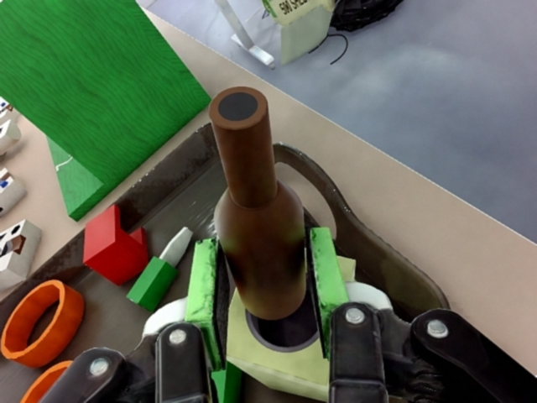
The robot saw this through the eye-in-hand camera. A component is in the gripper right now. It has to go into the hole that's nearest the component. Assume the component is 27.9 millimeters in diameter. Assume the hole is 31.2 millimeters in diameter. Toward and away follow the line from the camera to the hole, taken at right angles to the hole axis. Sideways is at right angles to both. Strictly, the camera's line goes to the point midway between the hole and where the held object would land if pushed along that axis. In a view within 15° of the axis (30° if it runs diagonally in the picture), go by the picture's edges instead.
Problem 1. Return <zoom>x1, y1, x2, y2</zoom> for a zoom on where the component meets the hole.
<zoom>130, 143, 390, 403</zoom>
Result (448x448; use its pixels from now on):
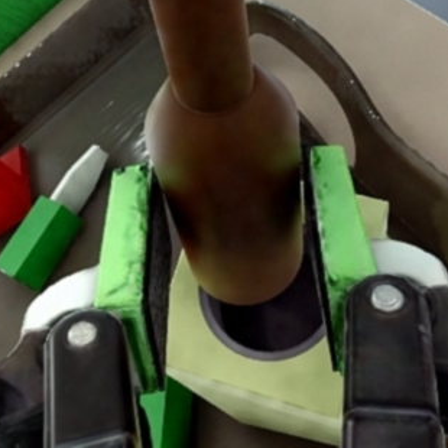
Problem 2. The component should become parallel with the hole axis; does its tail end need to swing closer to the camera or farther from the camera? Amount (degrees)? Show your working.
Leading end at (245, 248)
50 mm back along its center line: (225, 145)
If it were straight, that would be at (208, 171)
The difference has a component of 17.1 px farther from the camera
At about 4.84 px/mm, that's 17.1 / 4.84 = 3.5 mm
Its tail end leans asin(3.5 / 50) = 4° that way, so its leading end points closer to the camera
So: Closer, 4°
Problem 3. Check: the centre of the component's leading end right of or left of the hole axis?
Left
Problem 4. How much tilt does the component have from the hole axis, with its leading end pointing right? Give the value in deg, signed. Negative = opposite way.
-6
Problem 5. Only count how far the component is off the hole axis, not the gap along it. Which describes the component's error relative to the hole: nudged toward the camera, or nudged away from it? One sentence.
It's nudged away from the camera.
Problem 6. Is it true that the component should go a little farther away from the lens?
No
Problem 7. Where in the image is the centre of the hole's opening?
(269, 285)
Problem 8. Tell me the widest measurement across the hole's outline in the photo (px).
129 px
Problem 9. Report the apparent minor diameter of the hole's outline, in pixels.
126 px
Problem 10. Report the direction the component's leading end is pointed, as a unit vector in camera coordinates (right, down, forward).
[0.08, 0.55, 0.83]
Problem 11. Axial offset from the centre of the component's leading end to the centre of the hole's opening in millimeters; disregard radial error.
6.5 mm
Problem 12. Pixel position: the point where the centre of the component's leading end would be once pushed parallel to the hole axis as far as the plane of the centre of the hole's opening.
(248, 256)
